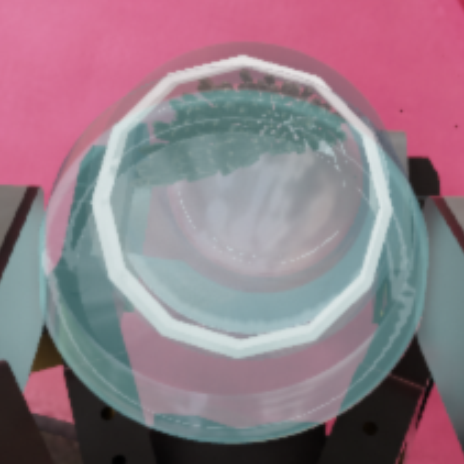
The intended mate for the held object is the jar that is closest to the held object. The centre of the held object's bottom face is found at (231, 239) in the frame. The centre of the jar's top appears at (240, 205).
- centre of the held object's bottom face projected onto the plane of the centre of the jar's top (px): (237, 231)
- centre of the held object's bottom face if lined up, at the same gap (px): (234, 211)

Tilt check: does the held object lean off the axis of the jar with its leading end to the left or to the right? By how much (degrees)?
5 degrees left

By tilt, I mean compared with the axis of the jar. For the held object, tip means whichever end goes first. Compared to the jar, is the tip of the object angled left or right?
Left.

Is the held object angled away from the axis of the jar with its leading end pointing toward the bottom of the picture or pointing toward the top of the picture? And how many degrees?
22 degrees up

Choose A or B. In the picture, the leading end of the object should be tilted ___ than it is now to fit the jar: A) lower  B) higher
A

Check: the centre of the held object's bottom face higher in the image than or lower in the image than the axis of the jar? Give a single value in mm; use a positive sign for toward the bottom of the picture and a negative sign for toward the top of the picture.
+4.2

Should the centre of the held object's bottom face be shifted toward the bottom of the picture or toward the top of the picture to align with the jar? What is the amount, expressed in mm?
4.2 mm up
